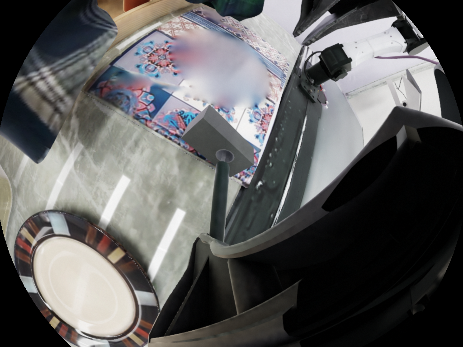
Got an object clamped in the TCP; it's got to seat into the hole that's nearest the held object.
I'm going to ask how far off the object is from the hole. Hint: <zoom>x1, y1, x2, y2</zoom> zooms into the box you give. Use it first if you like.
<zoom>170, 130, 270, 230</zoom>
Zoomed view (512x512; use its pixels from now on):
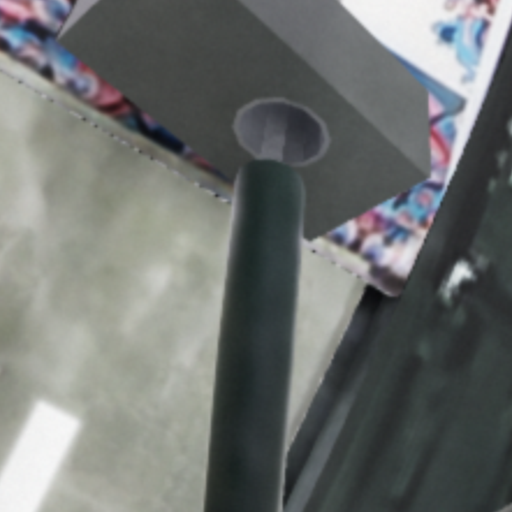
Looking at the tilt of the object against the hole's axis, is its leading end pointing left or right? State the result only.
left
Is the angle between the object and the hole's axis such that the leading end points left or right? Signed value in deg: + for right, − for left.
-2
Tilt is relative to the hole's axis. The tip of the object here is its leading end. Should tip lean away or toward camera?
toward
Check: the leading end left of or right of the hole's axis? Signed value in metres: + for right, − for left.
-0.001
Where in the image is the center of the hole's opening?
[281, 133]
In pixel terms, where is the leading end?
[271, 174]
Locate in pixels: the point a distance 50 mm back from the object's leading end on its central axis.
[252, 384]
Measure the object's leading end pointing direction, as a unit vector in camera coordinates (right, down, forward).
[0.02, -0.65, 0.76]
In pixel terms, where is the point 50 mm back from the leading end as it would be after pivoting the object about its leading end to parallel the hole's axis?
[235, 407]
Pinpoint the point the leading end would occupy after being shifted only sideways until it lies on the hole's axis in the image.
[274, 176]
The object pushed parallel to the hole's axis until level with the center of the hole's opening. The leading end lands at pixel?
[278, 131]
